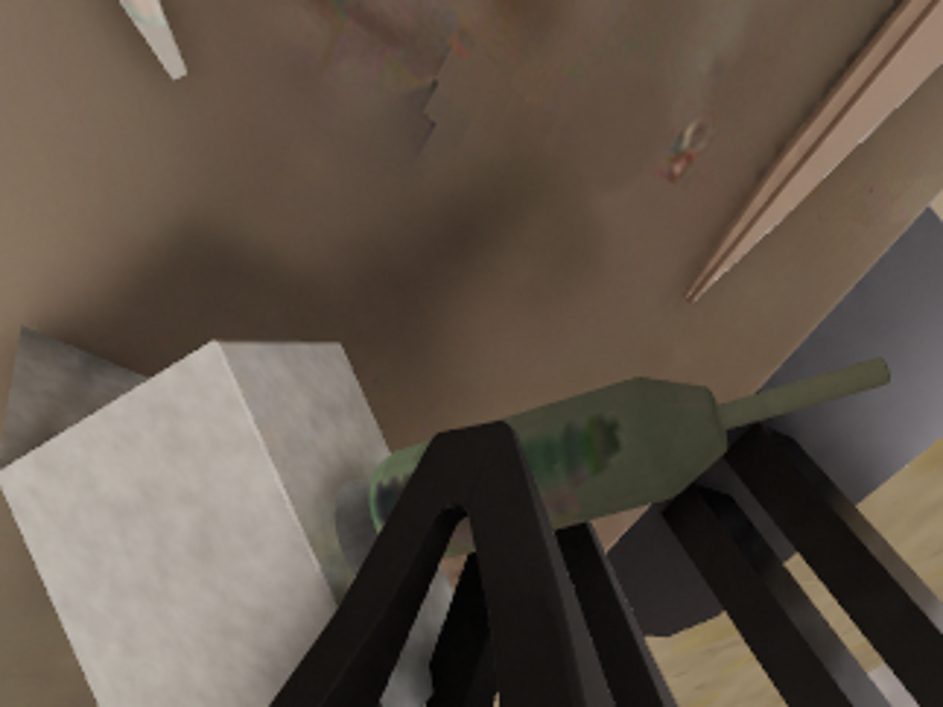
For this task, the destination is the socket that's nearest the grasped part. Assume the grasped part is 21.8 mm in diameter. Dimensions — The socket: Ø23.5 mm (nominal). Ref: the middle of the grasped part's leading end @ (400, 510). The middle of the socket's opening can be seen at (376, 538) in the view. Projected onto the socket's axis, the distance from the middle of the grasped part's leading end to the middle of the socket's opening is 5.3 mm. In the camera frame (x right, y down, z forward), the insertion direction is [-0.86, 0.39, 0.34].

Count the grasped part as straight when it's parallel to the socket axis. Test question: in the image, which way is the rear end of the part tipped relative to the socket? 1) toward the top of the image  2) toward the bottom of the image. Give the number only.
2
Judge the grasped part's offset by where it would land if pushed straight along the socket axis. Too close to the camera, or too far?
Too far.
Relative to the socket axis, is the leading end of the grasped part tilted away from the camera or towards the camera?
Away
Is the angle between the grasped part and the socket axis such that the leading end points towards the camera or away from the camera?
Away
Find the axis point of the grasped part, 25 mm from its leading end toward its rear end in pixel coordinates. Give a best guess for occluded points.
(518, 476)
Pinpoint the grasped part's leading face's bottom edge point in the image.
(417, 563)
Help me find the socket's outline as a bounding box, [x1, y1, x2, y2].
[334, 479, 412, 600]
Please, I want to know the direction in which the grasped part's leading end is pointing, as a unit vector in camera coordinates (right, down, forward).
[-0.87, 0.28, 0.41]
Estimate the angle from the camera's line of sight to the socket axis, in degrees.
59
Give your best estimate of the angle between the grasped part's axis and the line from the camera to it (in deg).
57
